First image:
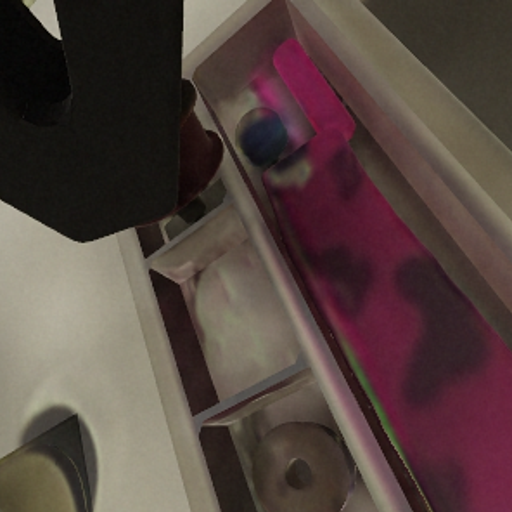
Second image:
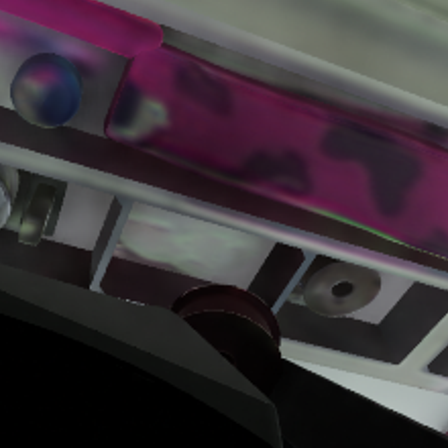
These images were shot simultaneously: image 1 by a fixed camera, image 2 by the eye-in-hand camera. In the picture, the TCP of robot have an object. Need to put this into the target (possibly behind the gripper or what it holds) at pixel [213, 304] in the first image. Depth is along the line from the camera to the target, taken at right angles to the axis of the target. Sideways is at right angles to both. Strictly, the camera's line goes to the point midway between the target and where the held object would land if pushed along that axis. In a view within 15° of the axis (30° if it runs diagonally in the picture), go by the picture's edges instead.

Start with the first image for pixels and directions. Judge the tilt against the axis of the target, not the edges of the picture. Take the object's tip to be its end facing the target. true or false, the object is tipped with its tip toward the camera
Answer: true
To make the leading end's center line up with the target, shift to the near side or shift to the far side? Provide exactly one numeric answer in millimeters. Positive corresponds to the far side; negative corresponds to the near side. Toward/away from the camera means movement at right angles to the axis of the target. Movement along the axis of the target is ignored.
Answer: 0.9
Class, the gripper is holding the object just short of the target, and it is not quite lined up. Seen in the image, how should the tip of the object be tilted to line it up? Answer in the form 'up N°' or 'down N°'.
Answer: up 13°
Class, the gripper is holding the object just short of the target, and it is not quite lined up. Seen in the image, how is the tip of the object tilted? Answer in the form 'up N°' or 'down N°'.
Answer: down 13°
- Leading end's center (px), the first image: [165, 178]
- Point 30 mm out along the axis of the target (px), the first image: [118, 248]
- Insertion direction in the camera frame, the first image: [0.44, 0.23, 0.87]
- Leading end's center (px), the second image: [221, 334]
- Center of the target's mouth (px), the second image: [201, 272]
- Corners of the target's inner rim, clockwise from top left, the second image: [134, 200], [311, 251], [256, 331], [95, 292]
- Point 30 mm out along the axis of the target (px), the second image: [217, 378]
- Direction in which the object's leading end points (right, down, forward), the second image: [0.17, -0.35, 0.92]
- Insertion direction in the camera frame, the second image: [-0.03, -0.54, 0.84]
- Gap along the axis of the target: 30.7 mm
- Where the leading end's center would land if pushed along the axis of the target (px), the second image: [202, 227]
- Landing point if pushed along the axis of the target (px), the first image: [250, 259]
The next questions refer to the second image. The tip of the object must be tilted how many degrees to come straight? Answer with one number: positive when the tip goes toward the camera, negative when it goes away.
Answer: +14°
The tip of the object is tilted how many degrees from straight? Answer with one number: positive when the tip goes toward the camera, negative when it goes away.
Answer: -14°
